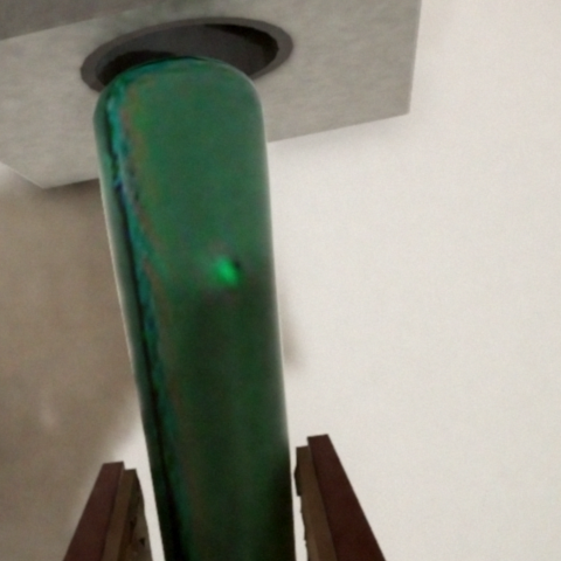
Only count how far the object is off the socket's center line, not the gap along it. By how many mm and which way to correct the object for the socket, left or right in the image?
3.1 mm right
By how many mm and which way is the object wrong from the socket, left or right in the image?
3.1 mm left
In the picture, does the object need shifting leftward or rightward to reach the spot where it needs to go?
It needs shifting rightward.
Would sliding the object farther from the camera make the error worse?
Yes
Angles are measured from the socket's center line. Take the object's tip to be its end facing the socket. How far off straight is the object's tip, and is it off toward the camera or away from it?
12°, away from the camera
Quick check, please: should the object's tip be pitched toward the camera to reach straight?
Yes
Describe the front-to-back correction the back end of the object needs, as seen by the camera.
Leaning away from the camera
